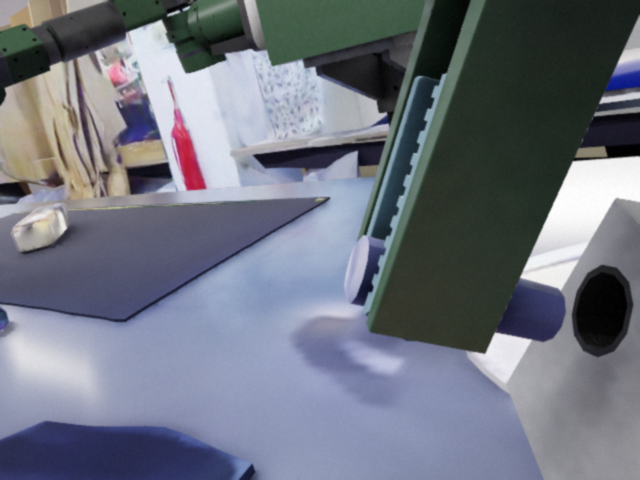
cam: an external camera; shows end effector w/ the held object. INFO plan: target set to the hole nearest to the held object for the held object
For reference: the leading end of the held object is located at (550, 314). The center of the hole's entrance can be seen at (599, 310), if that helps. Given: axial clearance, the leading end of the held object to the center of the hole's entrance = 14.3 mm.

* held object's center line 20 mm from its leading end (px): (468, 296)
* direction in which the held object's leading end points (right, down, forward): [0.96, 0.22, 0.16]
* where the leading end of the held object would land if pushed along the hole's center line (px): (610, 322)

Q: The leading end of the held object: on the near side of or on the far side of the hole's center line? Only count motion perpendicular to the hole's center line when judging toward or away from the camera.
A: near side

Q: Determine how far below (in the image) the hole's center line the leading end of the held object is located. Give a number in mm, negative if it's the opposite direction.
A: 2.5

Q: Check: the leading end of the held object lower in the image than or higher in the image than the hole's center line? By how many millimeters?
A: 2.5 mm lower

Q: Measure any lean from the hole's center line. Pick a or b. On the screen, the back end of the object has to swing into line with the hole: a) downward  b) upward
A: a

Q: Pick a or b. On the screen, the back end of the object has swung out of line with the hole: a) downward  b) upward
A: b

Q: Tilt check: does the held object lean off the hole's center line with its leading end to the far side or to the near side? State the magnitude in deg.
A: 3° to the far side
